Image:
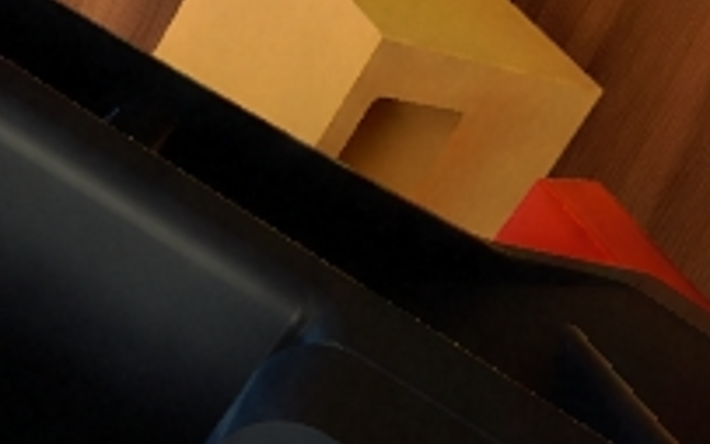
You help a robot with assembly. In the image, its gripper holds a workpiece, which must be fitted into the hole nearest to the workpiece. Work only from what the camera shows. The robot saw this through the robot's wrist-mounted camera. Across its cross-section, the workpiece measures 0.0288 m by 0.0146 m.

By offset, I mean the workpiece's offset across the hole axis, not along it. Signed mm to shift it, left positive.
10.6 mm
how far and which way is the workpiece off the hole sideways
10.6 mm right
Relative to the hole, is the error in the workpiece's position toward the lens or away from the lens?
Away from the lens
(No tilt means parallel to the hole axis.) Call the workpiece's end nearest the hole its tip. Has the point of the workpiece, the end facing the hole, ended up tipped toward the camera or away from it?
Toward the camera
